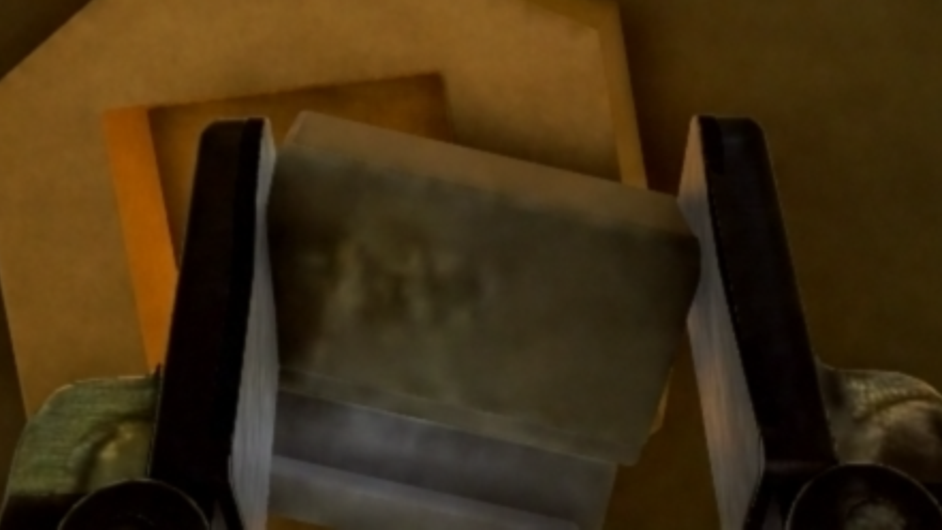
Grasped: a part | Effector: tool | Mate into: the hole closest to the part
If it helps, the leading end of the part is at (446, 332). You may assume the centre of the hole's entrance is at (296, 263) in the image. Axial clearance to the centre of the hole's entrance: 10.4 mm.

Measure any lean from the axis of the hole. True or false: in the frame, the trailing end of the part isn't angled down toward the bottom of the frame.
True
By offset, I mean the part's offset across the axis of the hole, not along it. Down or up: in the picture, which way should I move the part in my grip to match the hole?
up
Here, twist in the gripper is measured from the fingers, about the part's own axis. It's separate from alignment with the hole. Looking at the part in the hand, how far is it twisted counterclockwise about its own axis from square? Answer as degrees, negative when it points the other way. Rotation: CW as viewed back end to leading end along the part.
-14
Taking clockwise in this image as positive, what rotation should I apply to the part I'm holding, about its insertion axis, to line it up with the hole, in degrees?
-23°
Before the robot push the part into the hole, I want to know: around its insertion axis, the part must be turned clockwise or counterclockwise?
Counterclockwise
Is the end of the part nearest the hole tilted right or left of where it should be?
left
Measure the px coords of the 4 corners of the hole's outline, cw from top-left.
(100, 110), (441, 68), (501, 422), (162, 443)
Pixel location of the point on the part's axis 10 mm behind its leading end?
(445, 368)
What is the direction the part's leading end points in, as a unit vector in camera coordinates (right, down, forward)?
[-0.01, -0.07, 1.00]
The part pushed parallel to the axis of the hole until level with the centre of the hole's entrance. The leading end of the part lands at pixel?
(467, 297)
